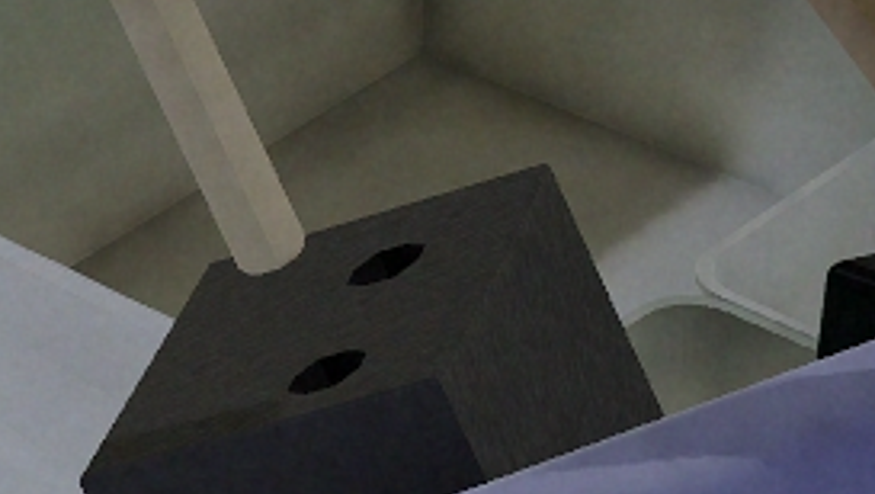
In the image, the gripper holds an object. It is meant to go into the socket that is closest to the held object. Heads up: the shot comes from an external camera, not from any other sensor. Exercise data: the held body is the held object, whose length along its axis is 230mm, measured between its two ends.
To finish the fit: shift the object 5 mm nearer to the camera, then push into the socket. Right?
Not yet. That move goes the wrong way. Tilt the object's rear end 4° nearer to the camera, pivoting on its leading end. Move the object 5 mm further from the camera. Then slide it straight in.

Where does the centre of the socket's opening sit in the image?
(327, 372)

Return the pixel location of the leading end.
(276, 261)

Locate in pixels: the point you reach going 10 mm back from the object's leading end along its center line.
(227, 159)

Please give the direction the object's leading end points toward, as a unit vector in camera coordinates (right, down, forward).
[0.43, 0.87, 0.26]

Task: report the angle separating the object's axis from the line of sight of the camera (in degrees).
75°

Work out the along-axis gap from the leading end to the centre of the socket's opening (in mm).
13 mm

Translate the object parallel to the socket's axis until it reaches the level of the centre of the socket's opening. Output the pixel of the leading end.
(338, 390)

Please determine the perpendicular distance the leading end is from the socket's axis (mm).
5 mm
